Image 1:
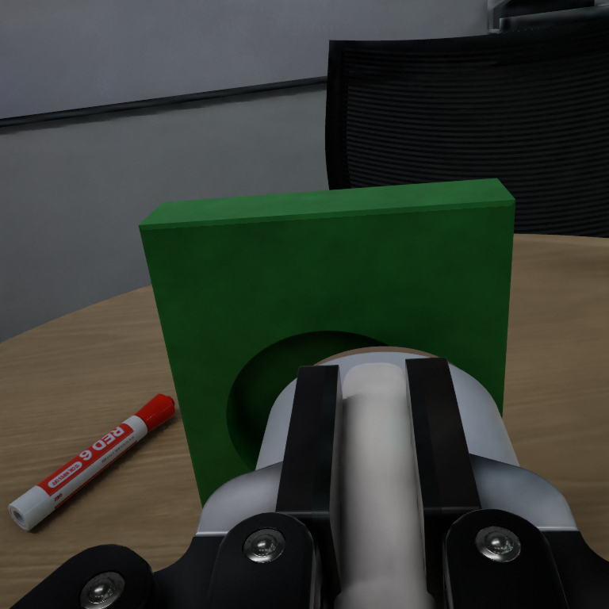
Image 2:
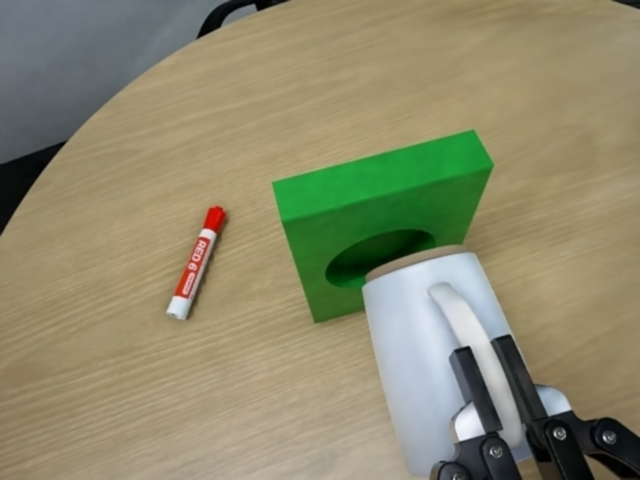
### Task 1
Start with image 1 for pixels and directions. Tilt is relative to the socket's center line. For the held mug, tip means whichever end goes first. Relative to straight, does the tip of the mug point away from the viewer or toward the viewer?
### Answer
toward
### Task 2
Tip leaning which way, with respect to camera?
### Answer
Toward the camera.
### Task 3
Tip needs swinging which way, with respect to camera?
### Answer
Away from the camera.
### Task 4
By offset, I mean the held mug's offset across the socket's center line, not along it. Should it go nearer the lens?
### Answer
No
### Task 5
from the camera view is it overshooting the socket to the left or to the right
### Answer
to the right
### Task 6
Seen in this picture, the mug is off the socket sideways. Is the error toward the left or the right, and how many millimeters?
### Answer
Toward the right, 18.5 mm
